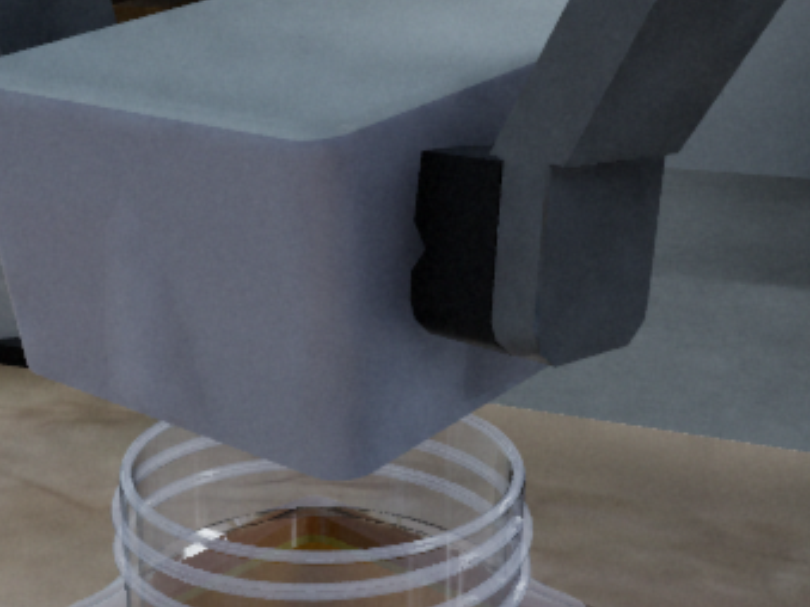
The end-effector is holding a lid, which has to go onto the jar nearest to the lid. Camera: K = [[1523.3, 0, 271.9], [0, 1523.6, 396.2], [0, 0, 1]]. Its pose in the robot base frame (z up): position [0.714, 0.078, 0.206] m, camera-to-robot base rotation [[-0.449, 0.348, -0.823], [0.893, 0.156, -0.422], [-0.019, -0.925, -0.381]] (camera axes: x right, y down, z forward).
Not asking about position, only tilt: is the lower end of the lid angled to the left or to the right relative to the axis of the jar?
right
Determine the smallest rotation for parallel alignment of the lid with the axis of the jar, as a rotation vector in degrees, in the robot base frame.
[-2, -4, 0]
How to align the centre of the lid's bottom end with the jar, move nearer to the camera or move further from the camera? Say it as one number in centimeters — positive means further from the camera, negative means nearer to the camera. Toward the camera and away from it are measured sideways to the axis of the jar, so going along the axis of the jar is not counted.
0.0
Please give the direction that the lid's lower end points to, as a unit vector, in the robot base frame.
[-0.08, 0.04, -1.00]
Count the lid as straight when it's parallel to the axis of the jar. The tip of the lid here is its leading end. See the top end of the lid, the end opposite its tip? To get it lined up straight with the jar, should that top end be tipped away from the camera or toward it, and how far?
Away from the camera, 3 degrees.
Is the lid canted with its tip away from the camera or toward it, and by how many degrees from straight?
Tip away from the camera, 3°
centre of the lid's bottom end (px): (326, 339)
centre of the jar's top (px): (321, 459)
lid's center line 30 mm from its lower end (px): (305, 81)
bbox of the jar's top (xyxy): [120, 383, 524, 555]
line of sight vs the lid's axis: 67 degrees
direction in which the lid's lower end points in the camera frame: [0.09, 0.90, 0.42]
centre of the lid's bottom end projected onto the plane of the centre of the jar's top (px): (327, 459)
